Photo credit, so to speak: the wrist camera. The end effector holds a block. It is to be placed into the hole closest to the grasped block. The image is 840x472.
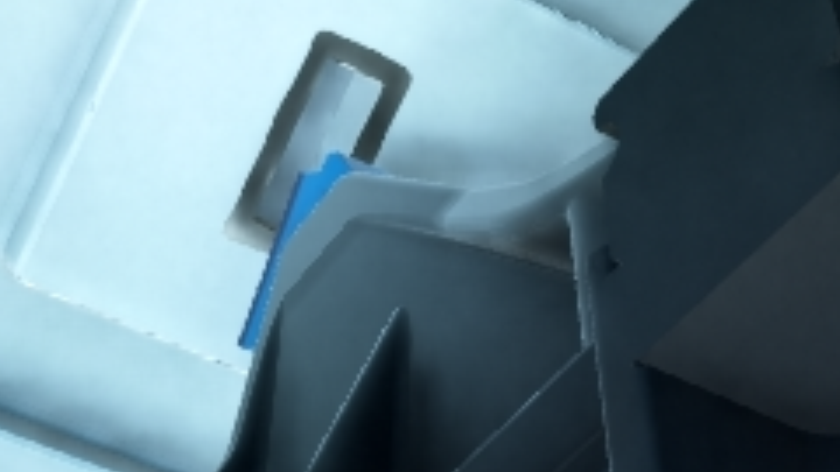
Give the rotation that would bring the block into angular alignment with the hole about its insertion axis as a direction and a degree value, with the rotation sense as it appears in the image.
clockwise 1.9 deg
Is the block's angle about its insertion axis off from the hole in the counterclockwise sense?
Yes.
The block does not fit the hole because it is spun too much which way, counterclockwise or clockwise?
counterclockwise
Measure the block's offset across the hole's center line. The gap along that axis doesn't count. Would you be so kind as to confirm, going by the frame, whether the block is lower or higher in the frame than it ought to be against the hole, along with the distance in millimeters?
Lower, 8.9 mm
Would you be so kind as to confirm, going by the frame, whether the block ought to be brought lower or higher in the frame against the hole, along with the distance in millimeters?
Higher, 8.9 mm
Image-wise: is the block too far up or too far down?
Too far down
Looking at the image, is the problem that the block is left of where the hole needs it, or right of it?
It's left of it.
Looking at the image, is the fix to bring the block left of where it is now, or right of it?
The fix is to bring it right.
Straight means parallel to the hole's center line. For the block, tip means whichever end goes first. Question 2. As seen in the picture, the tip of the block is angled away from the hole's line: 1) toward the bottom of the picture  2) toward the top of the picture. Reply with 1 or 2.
1
